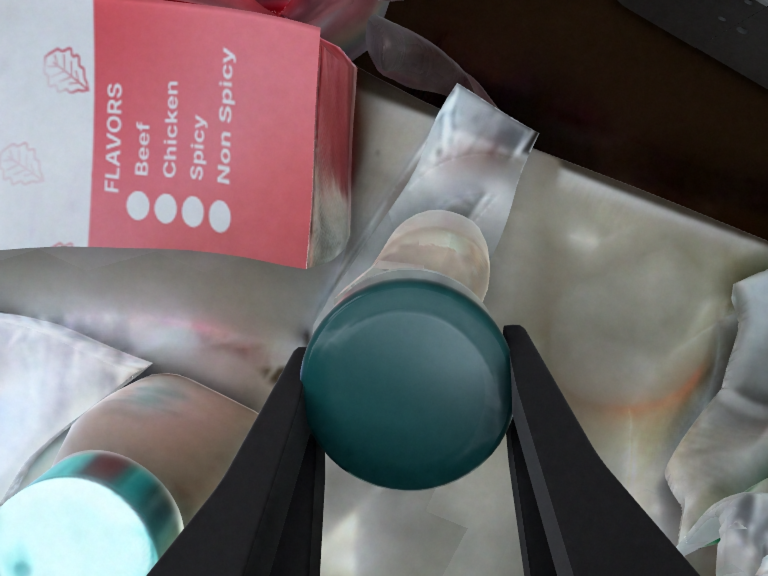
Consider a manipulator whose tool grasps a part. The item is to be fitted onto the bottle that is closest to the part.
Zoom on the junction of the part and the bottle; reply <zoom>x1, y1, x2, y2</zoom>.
<zoom>290, 210, 610, 530</zoom>
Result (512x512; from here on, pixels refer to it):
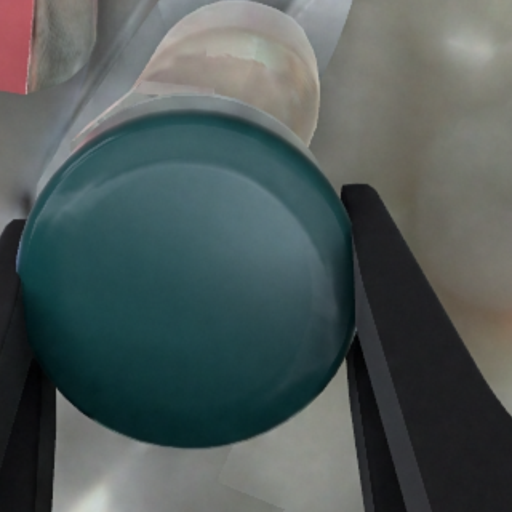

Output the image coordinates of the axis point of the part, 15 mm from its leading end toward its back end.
(188, 270)

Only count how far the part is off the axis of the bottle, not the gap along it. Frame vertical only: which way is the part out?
Toward the bottom

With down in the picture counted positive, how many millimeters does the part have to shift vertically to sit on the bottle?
-1 mm

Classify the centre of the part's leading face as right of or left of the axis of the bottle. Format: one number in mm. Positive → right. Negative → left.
5

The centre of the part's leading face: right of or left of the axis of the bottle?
Right

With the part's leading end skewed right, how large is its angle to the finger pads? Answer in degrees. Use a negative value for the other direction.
-1

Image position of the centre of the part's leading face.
(191, 237)

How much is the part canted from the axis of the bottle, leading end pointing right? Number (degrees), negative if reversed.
-1

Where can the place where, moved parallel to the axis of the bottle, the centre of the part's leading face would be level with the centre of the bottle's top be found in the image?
(198, 197)

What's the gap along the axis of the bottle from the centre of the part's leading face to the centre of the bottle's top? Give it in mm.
Hard to tell from nearly end-on: probably 10 to 27 mm. A look from the side would settle it.

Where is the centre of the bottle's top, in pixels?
(162, 192)

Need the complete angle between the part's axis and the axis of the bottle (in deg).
1
